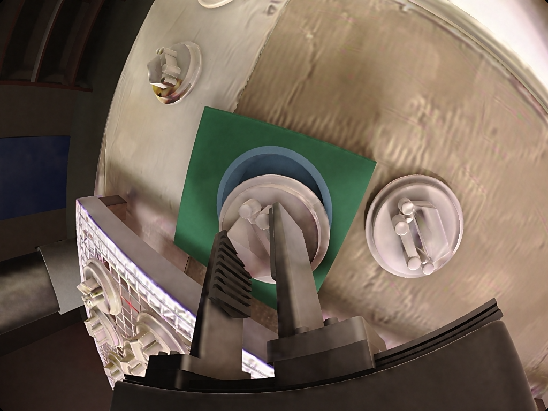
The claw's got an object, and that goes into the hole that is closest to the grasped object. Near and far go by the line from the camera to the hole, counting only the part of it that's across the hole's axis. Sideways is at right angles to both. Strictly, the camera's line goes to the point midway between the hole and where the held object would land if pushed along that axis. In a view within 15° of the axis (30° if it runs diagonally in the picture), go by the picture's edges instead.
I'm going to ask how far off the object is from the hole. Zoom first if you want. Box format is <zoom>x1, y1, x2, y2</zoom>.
<zoom>140, 80, 400, 340</zoom>
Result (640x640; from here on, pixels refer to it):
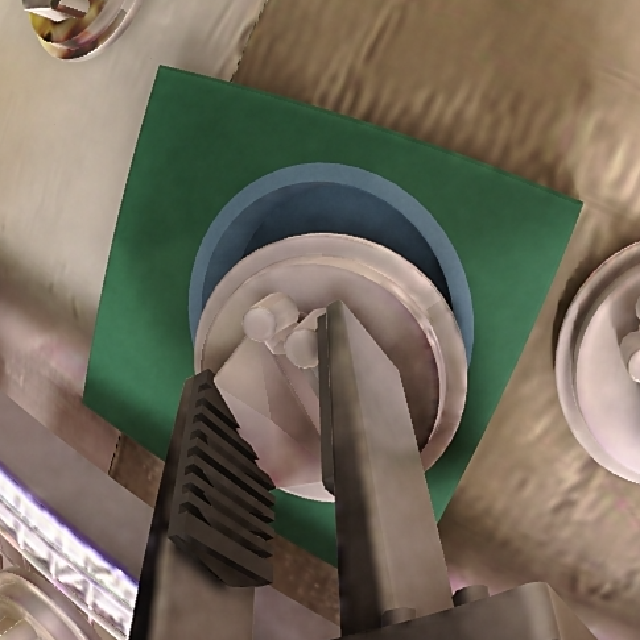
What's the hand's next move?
Tilt the object's back end 7° toward the top of the picture and 8° to the far side, pivoting on its leading end. Shift the object 12.5 mm toward the top of the picture and 2.0 mm to the far side. Then push it straight in.
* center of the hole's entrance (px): [315, 322]
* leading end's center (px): [327, 372]
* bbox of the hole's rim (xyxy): [201, 181, 453, 454]
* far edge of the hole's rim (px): [215, 372]
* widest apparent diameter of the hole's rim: 277 px
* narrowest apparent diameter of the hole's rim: 247 px
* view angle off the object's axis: 23°
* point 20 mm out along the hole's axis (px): [277, 337]
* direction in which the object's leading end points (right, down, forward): [0.24, -0.20, 0.95]
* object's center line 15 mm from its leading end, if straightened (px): [298, 388]
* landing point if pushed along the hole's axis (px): [342, 363]
